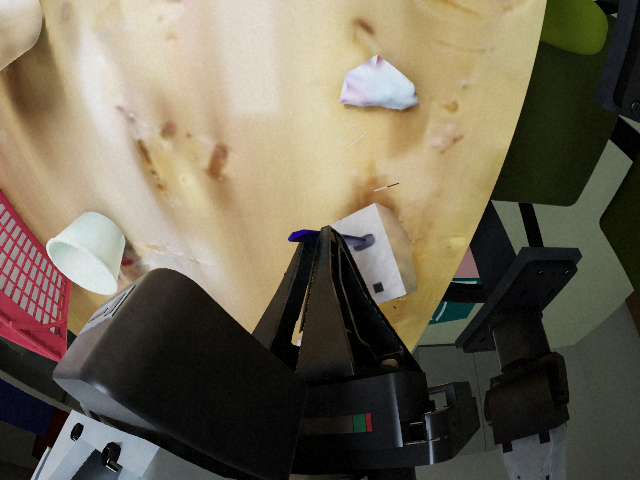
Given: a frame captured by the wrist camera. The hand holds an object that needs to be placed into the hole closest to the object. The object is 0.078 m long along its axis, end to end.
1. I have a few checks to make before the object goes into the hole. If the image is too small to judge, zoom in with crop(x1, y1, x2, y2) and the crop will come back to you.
crop(320, 200, 420, 300)
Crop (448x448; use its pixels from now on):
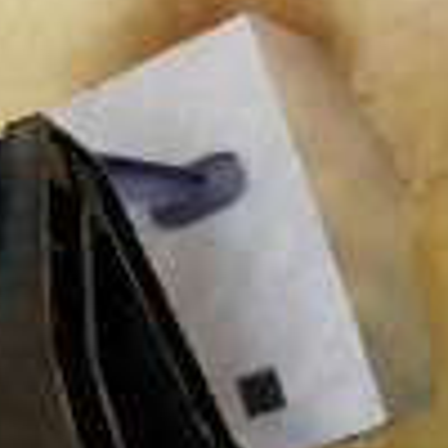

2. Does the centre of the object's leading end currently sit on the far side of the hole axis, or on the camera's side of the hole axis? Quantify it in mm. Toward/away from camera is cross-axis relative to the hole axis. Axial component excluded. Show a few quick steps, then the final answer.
Leading end at (183, 189), hole at (195, 190)
Gap along the axis ≈ 2.6 mm
Pushed straight in, it lands at (191, 190)
Its miss has a component of 4.1 px away from the camera
Scale that way ≈ 6.0 px/mm
Offset = 4.1 / 6.0 = 0.7 mm
Answer: Far side, 0.7 mm

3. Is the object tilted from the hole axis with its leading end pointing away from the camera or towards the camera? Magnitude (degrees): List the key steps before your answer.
If it were straight, the object would be seen about 26° from end-on
It's seen about 22° from end-on
Its back end leans 26 - 22 = 4° towards the camera, so its leading end points away from the camera
Answer: Away, 4°

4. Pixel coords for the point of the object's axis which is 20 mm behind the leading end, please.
(129, 183)

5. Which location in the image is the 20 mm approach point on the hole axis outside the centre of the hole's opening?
(133, 179)

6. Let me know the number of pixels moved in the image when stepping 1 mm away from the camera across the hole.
6.0

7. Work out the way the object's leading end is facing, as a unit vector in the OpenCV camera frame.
[0.49, 0.05, 0.87]

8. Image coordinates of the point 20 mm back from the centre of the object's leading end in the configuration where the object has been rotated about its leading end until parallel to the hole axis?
(120, 178)
